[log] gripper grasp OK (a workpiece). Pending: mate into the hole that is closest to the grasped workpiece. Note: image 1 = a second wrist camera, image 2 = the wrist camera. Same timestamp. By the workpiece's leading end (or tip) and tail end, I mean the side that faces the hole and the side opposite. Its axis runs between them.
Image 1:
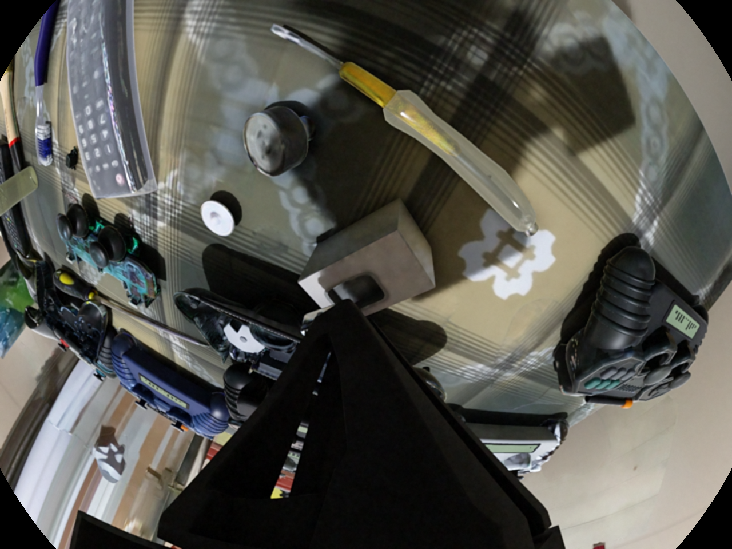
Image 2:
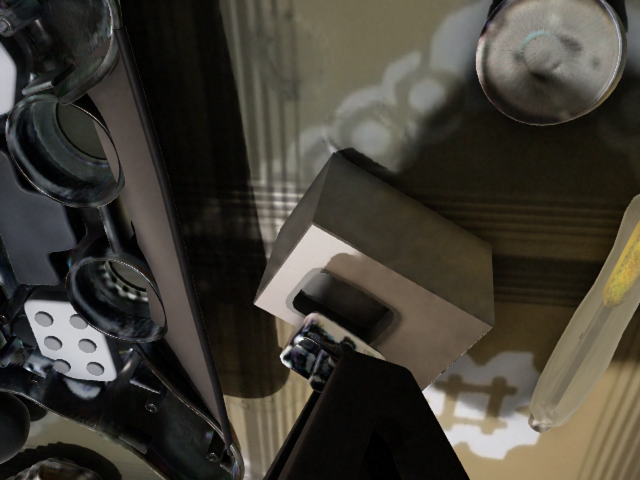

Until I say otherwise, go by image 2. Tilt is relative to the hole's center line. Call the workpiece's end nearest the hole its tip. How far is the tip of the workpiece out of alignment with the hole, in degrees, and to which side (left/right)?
7 degrees, right

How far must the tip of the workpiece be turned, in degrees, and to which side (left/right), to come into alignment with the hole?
7 degrees, left

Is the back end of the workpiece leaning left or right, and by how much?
Left, 7°

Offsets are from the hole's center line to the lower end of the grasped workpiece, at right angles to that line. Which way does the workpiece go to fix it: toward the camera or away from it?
Away from the camera, 7 mm.

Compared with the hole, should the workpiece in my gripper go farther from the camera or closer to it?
It should go farther from the camera.
